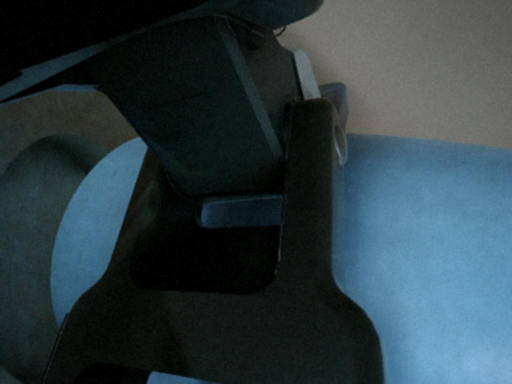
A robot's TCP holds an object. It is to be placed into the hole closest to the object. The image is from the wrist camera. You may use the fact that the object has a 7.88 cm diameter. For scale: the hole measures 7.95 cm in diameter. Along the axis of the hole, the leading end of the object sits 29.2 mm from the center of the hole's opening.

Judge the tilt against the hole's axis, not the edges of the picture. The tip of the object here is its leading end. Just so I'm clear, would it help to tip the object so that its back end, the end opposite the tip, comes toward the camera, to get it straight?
No
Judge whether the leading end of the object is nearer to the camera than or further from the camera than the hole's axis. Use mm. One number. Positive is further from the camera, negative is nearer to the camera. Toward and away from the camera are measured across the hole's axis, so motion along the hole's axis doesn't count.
2.8
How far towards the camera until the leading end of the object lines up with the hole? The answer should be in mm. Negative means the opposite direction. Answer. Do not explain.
2.8
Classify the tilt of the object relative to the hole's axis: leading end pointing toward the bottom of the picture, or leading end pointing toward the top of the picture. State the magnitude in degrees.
up, 9 deg
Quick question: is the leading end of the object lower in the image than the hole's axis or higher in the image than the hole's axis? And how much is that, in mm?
lower, 1.1 mm
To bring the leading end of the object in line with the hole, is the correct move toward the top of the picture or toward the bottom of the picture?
up
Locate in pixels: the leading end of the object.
[172, 251]
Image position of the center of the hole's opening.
[86, 251]
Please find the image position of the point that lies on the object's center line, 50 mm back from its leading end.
[312, 275]
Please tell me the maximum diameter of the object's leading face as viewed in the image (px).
253 px
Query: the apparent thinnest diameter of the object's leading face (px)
182 px
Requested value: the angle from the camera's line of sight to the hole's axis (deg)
56 deg
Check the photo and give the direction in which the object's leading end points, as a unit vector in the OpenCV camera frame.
[-0.85, -0.03, 0.52]
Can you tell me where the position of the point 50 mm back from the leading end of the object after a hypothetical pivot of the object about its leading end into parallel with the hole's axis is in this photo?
[323, 245]
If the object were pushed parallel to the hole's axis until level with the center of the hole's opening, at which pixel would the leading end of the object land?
[91, 254]
